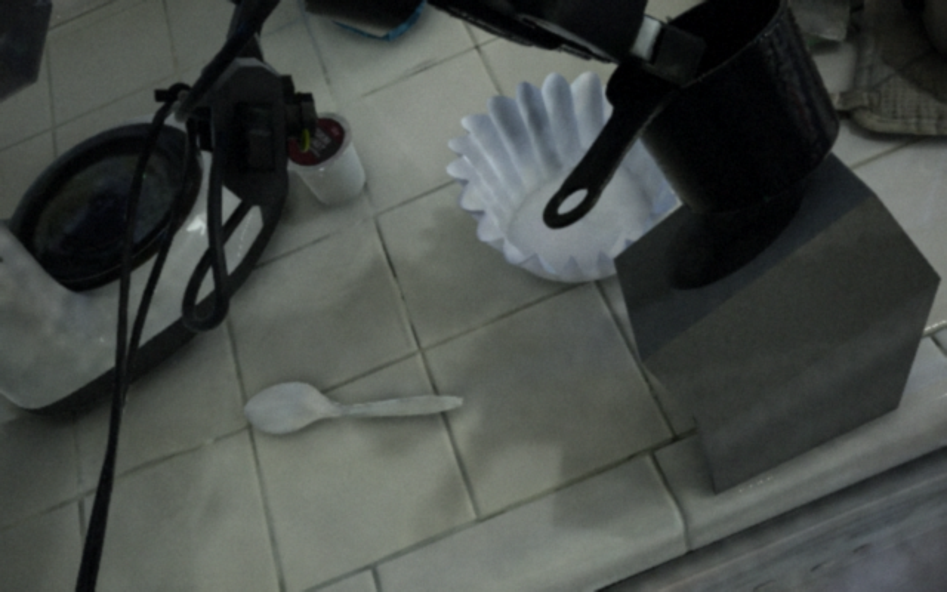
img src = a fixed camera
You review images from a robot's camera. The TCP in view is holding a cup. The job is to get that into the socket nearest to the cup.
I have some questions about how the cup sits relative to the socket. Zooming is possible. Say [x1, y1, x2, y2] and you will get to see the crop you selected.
[547, 0, 947, 400]
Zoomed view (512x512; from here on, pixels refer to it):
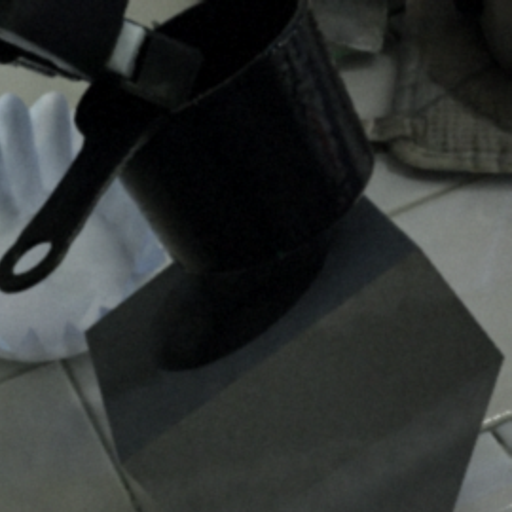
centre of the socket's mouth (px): (233, 290)
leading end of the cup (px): (270, 208)
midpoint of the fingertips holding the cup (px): (175, 81)
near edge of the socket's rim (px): (264, 332)
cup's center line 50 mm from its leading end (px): (201, 82)
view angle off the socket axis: 64°
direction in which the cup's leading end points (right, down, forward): [0.56, 0.72, 0.42]
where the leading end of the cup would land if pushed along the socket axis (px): (301, 245)
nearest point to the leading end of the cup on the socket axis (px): (202, 254)
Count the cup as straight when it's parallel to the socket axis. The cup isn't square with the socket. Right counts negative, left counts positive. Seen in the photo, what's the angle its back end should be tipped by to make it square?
9°
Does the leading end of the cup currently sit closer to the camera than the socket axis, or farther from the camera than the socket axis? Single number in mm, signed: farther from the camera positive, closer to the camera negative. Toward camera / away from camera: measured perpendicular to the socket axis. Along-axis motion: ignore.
-5.1
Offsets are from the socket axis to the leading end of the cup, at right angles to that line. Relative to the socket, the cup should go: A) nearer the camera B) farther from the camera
B
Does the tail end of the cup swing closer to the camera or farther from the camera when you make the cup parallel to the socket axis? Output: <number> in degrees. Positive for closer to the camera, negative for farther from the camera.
-4
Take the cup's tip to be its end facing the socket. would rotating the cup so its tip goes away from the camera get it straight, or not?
no
